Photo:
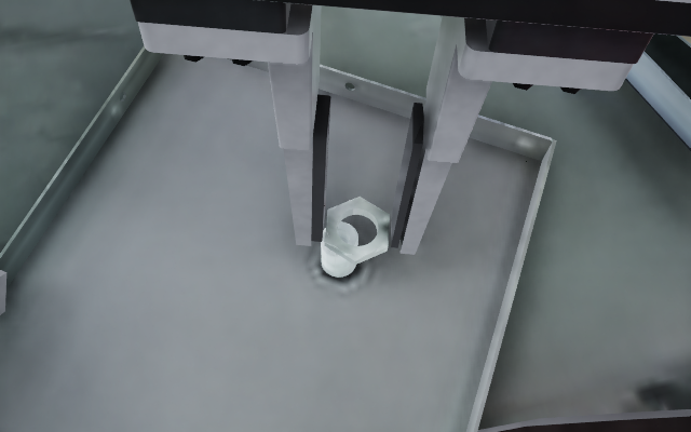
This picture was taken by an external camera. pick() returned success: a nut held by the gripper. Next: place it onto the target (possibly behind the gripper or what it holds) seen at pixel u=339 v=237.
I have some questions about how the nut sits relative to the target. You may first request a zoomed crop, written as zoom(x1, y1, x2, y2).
zoom(290, 160, 420, 290)
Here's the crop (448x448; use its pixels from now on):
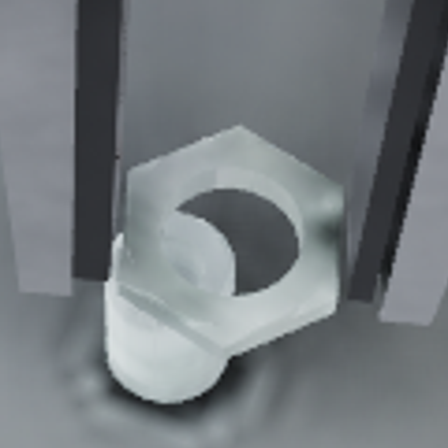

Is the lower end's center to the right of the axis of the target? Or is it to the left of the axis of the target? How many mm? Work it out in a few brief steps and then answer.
Lower end at [229, 250], target at [170, 265]
Gap along the axis ≈ 9.4 mm
Pushed straight on, it lands at [225, 299]
Its miss has a component of 56.4 px right
Scale that way ≈ 11.88 px/mm
Offset = 56.4 / 11.88 = 4.7 mm
Answer: right, 4.7 mm

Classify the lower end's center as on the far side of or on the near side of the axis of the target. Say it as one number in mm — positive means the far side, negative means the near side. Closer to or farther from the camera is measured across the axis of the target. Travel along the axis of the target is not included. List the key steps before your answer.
Lower end at [229, 250], target at [170, 265]
Gap along the axis ≈ 9.4 mm
Pushed straight on, it lands at [225, 299]
Its miss has a component of 29.8 px to the near side
Scale that way ≈ 10.69 px/mm
Offset = 29.8 / 10.69 = 2.8 mm
Answer: -2.8

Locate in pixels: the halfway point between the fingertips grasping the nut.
[230, 231]

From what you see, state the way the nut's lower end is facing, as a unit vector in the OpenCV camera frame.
[-0.03, 0.46, 0.89]
